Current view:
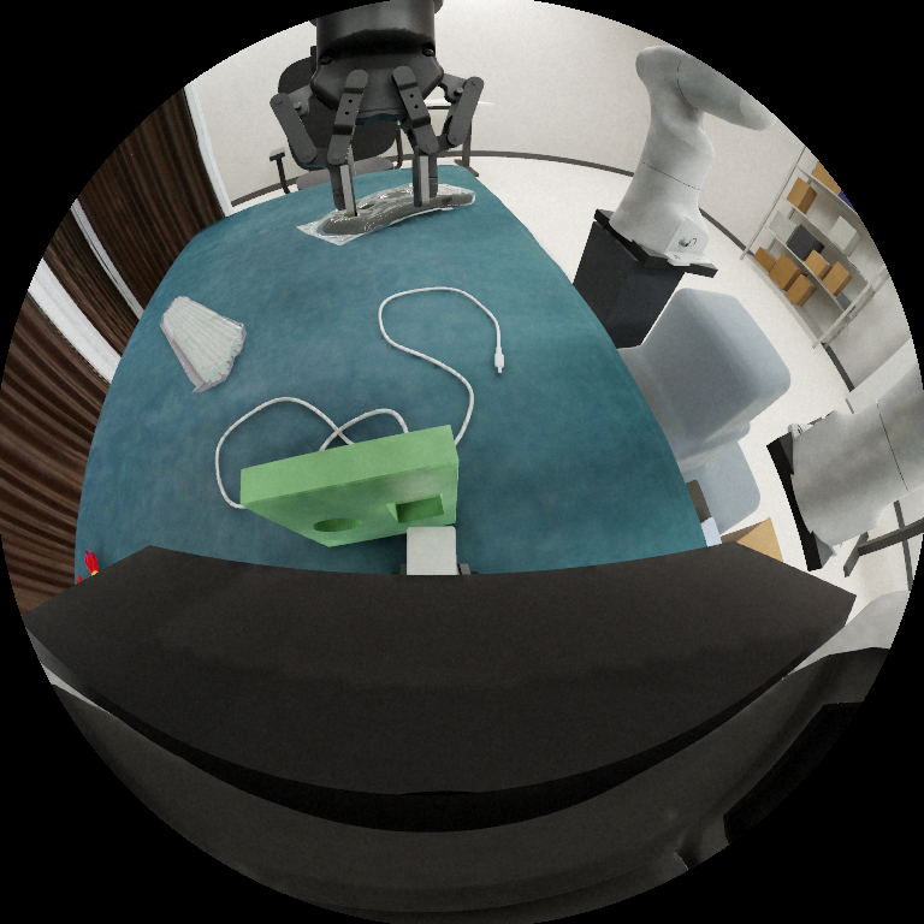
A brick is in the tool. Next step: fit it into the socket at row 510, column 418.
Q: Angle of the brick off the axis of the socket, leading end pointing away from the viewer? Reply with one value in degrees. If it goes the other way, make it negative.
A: 1
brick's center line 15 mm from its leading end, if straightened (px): (438, 557)
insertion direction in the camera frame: [-0.22, -0.90, 0.38]

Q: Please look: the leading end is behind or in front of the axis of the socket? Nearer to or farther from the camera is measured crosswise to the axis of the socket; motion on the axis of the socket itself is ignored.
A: behind
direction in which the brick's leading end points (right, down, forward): [-0.03, -0.91, 0.42]
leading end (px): (433, 533)

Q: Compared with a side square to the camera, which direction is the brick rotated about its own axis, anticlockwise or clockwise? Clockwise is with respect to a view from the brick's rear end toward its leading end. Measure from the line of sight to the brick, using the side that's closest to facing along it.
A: anticlockwise

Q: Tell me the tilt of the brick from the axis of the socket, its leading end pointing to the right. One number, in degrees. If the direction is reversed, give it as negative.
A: 11
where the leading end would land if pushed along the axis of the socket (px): (430, 518)

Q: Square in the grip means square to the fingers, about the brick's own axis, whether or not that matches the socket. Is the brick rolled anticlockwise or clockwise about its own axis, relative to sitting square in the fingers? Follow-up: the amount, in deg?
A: 5° anticlockwise
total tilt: 11°
